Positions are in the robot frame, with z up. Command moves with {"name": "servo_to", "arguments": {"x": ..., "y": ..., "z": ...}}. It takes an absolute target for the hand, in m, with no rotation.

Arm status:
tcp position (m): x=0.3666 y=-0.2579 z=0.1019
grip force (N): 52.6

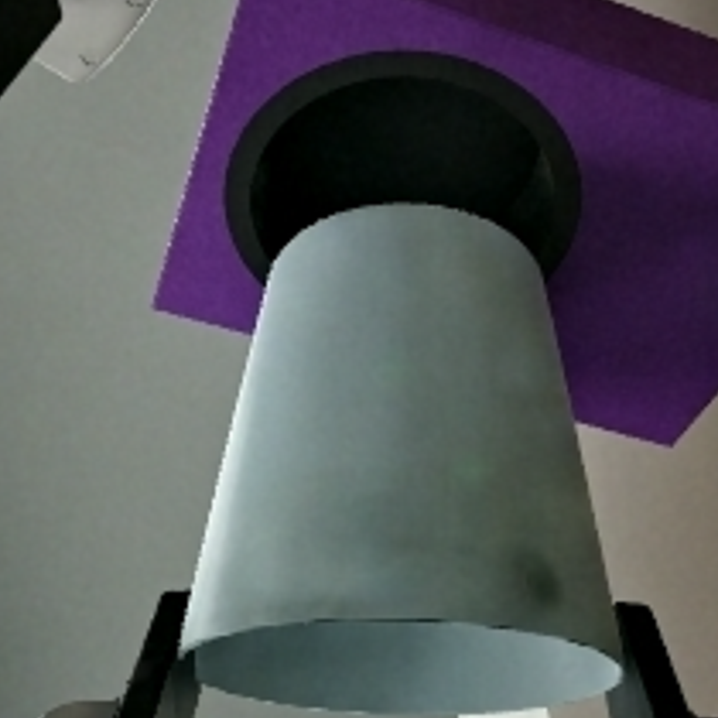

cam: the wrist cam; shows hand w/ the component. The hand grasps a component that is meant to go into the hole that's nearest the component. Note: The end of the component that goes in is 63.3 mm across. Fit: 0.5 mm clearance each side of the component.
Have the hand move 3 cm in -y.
{"name": "servo_to", "arguments": {"x": 0.3666, "y": -0.2879, "z": 0.1019}}
